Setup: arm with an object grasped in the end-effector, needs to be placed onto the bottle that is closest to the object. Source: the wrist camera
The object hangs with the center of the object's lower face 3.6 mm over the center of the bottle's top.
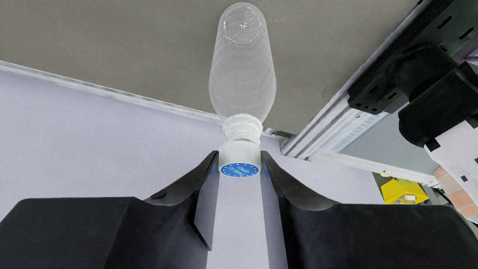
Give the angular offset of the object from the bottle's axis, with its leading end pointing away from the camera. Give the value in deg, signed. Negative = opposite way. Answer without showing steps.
-8
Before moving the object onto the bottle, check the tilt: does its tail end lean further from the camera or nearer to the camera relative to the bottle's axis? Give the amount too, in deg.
8° further
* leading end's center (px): (239, 150)
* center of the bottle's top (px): (242, 148)
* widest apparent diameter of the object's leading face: 42 px
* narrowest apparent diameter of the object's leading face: 19 px
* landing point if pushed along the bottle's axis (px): (239, 146)
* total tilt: 8°
